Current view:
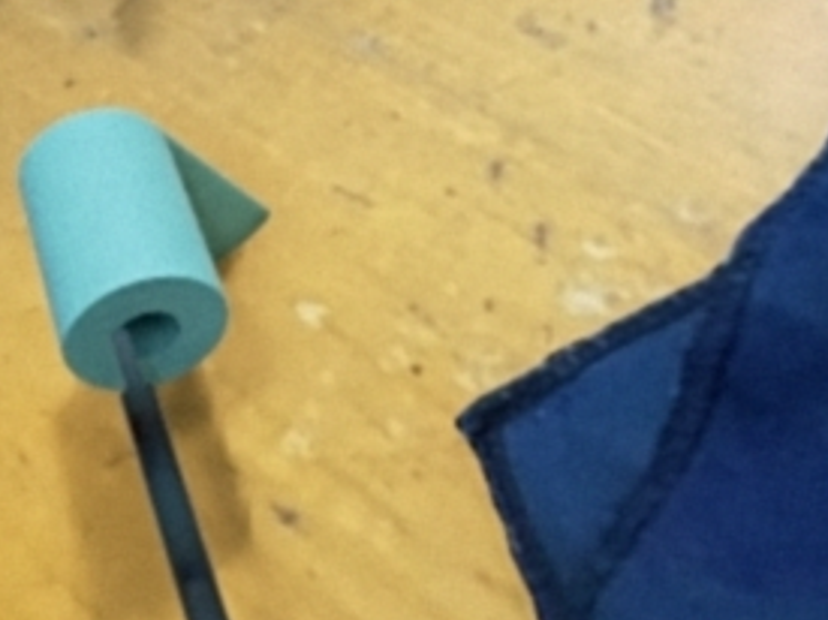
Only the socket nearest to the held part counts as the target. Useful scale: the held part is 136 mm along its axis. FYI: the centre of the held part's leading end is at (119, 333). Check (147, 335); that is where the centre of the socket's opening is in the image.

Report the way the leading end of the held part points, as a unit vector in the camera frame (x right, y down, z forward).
[-0.30, -0.66, 0.69]
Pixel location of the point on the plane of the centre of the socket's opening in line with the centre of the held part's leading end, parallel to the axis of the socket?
(116, 325)
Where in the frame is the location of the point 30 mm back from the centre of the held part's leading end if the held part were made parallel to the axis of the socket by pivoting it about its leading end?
(179, 535)
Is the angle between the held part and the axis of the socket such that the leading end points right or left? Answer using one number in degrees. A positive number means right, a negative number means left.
-1
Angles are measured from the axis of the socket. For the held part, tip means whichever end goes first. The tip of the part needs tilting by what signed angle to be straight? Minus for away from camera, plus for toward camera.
-5°
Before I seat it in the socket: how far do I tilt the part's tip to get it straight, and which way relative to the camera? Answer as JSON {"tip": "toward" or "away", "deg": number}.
{"tip": "away", "deg": 5}
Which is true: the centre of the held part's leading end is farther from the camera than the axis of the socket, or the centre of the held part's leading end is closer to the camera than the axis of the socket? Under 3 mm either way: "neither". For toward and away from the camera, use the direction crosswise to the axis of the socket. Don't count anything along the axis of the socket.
Closer
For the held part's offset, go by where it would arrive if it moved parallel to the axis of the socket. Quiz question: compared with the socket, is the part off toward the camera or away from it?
Toward it
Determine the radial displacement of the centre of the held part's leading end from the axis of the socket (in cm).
0.5 cm
